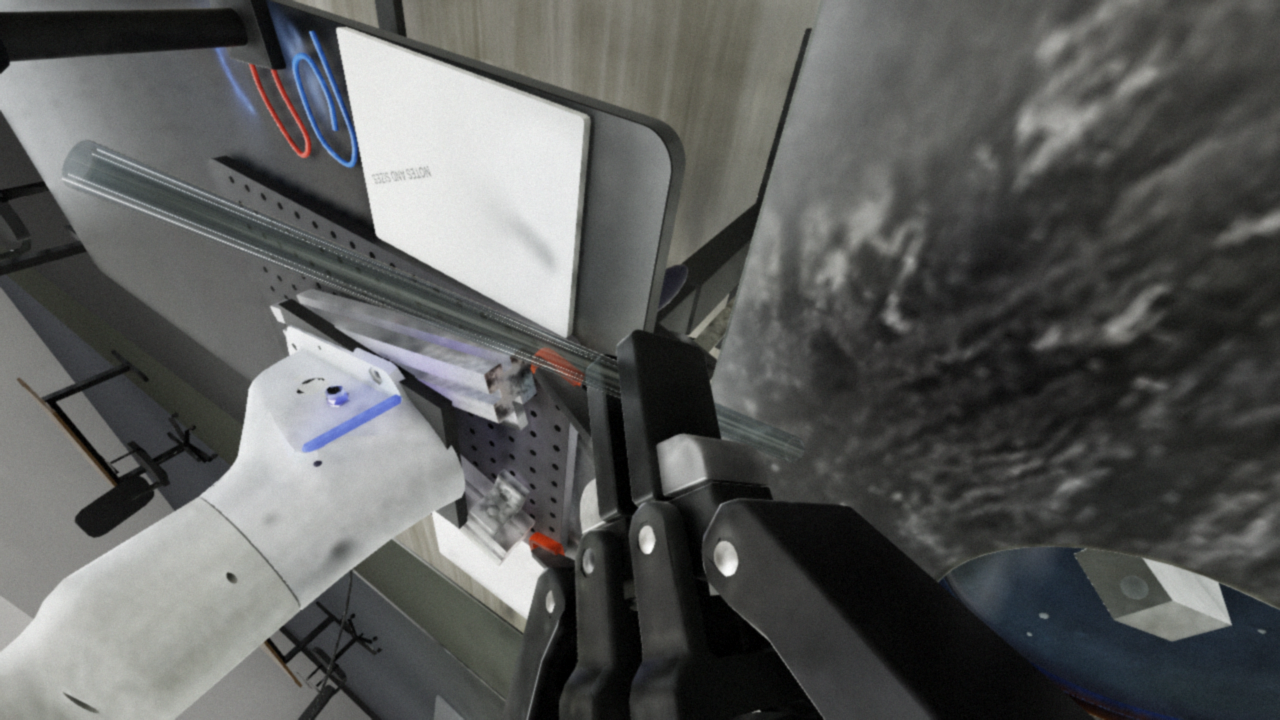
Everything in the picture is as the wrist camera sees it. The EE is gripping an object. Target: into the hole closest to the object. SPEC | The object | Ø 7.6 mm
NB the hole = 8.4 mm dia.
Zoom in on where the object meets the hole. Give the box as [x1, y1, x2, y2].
[630, 70, 1280, 720]
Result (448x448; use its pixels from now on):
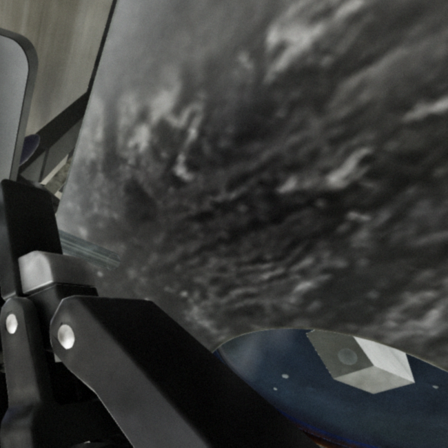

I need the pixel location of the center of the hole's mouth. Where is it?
(347, 356)

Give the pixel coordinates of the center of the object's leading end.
(113, 262)

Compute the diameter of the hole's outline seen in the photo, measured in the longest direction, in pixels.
20 px

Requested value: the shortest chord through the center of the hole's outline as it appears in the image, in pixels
15 px

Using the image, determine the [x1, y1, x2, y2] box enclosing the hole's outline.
[337, 348, 357, 364]

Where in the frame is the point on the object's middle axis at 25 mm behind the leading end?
(66, 243)

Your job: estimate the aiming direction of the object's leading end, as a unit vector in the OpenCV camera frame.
[0.82, 0.35, 0.44]

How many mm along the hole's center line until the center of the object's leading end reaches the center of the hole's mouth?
166.0 mm

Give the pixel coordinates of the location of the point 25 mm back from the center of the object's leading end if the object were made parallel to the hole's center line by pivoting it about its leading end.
(62, 241)

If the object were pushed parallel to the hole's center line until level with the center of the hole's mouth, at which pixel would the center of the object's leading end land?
(346, 357)

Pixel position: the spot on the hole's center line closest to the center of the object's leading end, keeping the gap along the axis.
(114, 260)

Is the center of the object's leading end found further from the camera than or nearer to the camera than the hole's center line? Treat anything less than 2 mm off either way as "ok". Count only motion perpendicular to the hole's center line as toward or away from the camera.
ok

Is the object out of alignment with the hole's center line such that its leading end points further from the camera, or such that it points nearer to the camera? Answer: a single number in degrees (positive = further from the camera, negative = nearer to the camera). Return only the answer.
7.1

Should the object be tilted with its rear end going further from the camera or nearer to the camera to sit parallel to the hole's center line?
further
